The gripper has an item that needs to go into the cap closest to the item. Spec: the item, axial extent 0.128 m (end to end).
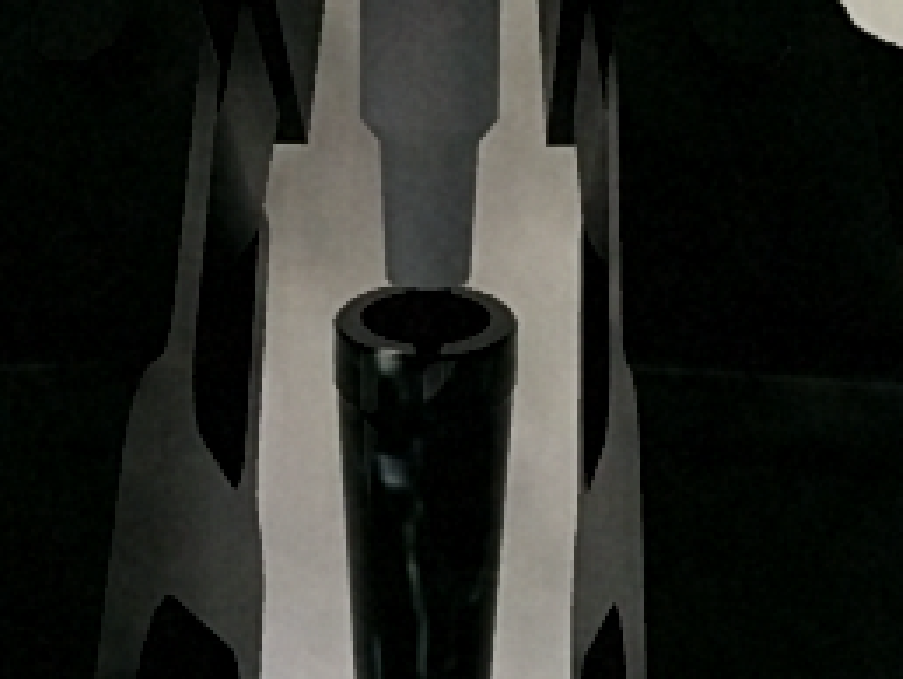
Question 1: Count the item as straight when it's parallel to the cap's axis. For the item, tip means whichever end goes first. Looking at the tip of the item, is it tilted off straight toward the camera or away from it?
Toward
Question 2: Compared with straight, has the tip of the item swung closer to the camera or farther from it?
closer
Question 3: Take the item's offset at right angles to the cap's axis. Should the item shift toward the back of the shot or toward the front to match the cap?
Toward the back
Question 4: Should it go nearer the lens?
No
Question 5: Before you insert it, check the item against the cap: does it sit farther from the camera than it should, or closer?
Closer
